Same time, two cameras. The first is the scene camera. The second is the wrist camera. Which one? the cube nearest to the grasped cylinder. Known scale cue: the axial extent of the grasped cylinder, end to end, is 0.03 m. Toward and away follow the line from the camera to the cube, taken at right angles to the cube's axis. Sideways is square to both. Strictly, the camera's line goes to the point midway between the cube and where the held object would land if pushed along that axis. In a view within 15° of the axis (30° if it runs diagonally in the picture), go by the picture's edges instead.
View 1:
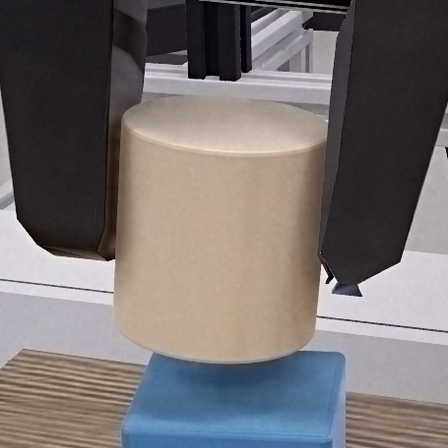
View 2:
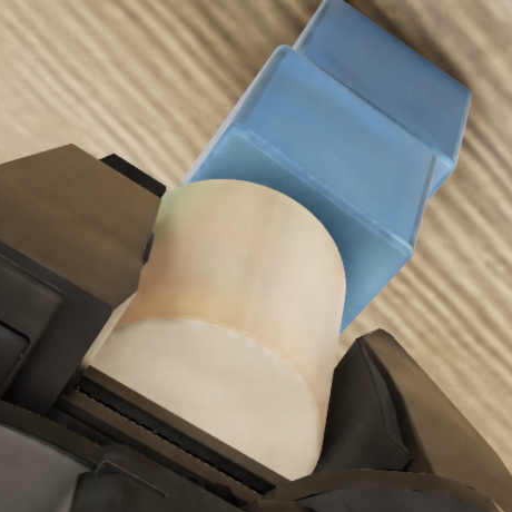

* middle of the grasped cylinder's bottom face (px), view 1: (213, 324)
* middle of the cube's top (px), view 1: (237, 386)
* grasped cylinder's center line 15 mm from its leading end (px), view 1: (220, 224)
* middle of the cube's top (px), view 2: (266, 261)
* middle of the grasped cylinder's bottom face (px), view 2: (233, 277)
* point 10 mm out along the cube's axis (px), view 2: (248, 300)
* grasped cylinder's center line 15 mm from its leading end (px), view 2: (212, 346)
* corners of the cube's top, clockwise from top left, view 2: (232, 119), (418, 254), (295, 386), (124, 267)
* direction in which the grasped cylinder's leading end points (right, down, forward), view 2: [0.13, -0.57, 0.81]
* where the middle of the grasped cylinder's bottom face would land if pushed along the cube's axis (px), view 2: (250, 242)
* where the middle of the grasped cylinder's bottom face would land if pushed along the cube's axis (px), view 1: (215, 382)
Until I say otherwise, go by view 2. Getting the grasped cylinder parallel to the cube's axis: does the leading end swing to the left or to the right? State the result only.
right
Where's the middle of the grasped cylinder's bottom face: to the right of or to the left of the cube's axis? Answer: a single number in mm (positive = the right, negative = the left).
-3
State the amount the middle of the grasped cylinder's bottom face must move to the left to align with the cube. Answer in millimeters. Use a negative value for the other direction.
-3
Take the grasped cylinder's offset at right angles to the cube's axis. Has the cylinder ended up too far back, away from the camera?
No
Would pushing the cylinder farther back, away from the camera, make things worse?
No
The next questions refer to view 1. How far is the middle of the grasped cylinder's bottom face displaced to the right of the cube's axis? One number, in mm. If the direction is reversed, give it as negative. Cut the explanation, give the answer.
-3
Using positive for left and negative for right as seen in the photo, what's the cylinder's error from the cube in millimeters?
+3 mm
